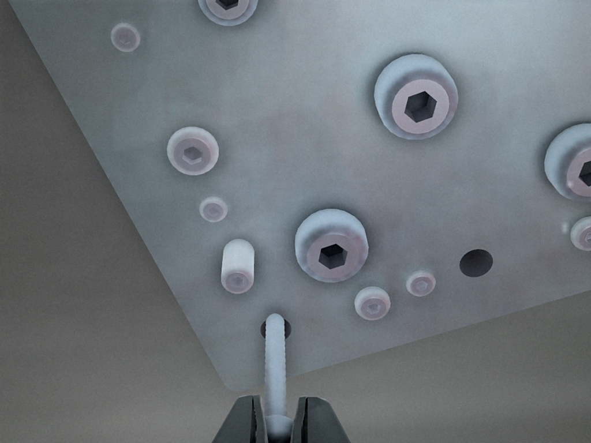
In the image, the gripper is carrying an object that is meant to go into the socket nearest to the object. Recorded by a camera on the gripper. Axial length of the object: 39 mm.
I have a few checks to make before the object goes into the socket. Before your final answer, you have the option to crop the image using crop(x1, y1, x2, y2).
crop(150, 193, 400, 443)
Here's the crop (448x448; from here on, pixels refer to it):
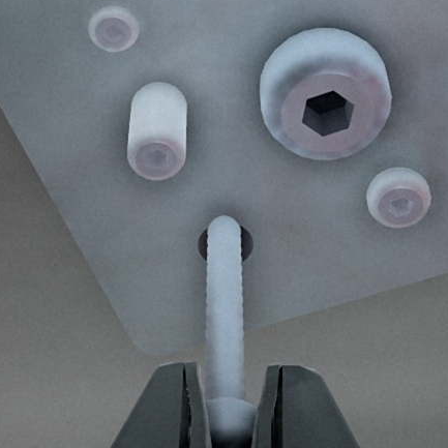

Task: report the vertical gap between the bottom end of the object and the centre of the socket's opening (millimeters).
1.5 mm

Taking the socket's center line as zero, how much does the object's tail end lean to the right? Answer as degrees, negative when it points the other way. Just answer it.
0

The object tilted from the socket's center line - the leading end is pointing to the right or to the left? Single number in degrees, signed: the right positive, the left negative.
0

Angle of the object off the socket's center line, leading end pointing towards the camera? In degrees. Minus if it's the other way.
-10

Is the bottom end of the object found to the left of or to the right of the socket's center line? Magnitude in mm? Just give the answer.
left, 0.1 mm

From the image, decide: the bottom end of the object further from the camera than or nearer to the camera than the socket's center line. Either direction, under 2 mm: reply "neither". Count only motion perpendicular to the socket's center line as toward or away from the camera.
nearer

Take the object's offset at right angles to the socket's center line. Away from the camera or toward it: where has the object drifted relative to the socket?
Toward it

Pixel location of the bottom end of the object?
(224, 227)

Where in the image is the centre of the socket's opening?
(225, 244)

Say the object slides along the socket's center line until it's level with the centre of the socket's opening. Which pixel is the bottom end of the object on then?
(223, 218)

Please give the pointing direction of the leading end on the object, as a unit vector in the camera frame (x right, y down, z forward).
[-0.03, -0.35, 0.94]

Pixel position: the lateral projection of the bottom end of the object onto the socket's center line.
(225, 254)
